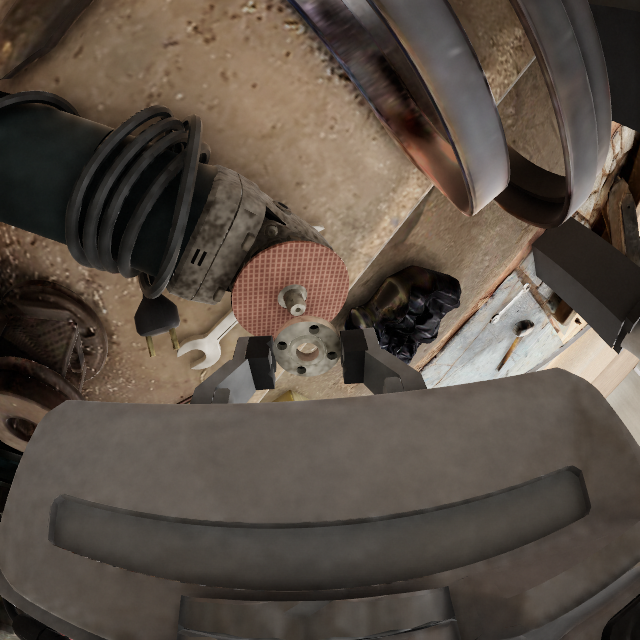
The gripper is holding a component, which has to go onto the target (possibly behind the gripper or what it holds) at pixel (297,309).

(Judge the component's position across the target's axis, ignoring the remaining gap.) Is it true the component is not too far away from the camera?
No

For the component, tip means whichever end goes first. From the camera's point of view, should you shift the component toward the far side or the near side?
The near side

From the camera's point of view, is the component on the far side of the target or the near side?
The far side

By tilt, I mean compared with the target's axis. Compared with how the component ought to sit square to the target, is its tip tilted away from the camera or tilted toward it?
Away from the camera

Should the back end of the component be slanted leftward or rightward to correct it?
It should be slanted rightward.

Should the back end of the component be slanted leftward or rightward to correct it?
It should be slanted rightward.

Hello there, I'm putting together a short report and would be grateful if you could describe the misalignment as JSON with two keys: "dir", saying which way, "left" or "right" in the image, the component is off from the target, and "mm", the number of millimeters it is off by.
{"dir": "left", "mm": 2.1}

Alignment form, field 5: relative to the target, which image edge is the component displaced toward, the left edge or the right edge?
Left edge
